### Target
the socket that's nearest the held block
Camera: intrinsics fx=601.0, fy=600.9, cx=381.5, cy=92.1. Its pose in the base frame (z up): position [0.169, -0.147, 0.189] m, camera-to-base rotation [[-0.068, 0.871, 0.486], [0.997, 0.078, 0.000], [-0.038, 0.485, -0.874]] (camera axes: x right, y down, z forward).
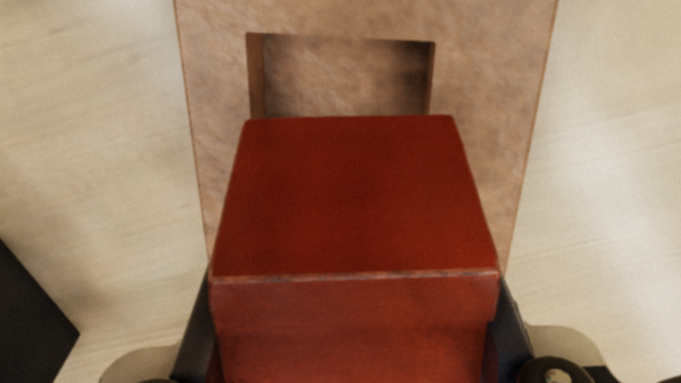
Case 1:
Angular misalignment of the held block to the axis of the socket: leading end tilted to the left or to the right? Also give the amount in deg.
6 degrees left

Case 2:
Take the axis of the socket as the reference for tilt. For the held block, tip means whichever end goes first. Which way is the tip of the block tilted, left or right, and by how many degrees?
Left, 6 degrees

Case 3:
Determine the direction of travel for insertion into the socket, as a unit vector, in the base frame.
[0.00, 0.00, -1.00]

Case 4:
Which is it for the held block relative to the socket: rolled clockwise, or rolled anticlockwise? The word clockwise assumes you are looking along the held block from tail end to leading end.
anticlockwise

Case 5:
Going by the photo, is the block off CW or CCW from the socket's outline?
It's off 2° CCW.

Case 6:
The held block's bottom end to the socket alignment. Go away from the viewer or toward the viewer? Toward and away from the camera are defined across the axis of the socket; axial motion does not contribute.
toward

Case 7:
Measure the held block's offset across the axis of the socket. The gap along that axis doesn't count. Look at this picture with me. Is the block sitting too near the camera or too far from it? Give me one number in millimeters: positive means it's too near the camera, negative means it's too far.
-7.7 mm

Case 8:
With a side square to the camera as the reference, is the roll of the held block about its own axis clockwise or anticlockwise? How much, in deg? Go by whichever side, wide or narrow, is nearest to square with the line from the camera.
0 degrees

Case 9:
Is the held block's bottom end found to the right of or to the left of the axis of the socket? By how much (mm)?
6.5 mm right

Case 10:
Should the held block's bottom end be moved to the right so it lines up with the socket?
no
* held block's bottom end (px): [350, 195]
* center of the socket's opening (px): [339, 117]
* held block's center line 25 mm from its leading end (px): [351, 267]
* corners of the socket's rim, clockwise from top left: [243, 31], [435, 41], [421, 192], [255, 183]
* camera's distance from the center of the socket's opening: 17.4 cm
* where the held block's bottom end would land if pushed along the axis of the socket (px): [357, 142]
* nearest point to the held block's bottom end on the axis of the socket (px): [329, 168]
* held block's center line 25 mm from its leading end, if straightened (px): [341, 266]
